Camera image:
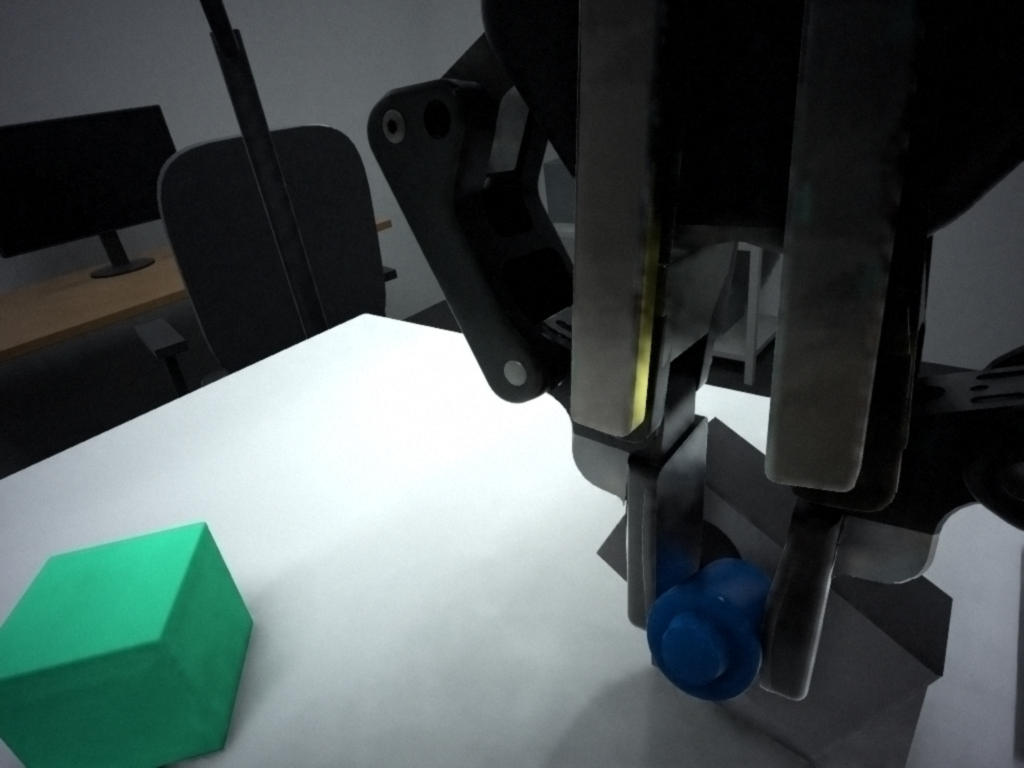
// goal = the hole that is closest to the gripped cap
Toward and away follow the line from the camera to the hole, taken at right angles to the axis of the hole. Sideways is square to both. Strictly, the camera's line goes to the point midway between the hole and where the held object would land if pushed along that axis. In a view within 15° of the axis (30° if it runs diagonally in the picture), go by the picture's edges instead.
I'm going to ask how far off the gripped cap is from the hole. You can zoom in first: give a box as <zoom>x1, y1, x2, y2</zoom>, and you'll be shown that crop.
<zoom>510, 318, 960, 768</zoom>
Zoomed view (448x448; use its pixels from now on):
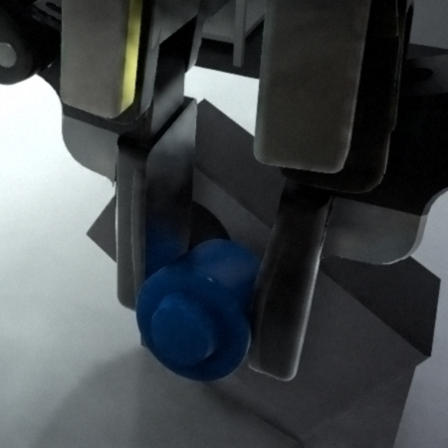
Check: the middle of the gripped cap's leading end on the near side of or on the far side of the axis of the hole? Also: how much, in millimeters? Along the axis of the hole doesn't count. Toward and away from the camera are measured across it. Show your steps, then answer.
Leading end at (225, 280), hole at (180, 243)
Gap along the axis ≈ 7.9 mm
Pushed straight in, it lands at (238, 260)
Its miss has a component of 21.7 px to the near side
Scale that way ≈ 3.7 px/mm
Offset = 21.7 / 3.7 = 5.9 mm
Answer: near side, 5.9 mm
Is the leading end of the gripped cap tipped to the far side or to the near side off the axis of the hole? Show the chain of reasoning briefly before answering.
Leading end at (225, 280)
20 mm back along its center line: (195, 316)
If it were straight, that would be at (187, 338)
The difference has a component of 19.3 px to the near side
At about 4.26 px/mm, that's 19.3 / 4.26 = 4.5 mm
Its rear end leans asin(4.5 / 20) = 13° that way, so its leading end points to the far side
Answer: far side
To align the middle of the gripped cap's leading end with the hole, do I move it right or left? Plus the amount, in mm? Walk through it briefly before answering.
Leading end at (225, 280), hole at (180, 243)
Gap along the axis ≈ 7.9 mm
Pushed straight in, it lands at (238, 260)
Its miss has a component of 56.3 px right
Scale that way ≈ 5.07 px/mm
Offset = 56.3 / 5.07 = 11.1 mm
Answer: left, 11.1 mm
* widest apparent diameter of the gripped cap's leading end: 93 px
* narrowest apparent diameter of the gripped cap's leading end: 75 px
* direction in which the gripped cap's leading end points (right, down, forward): [0.57, -0.02, 0.82]
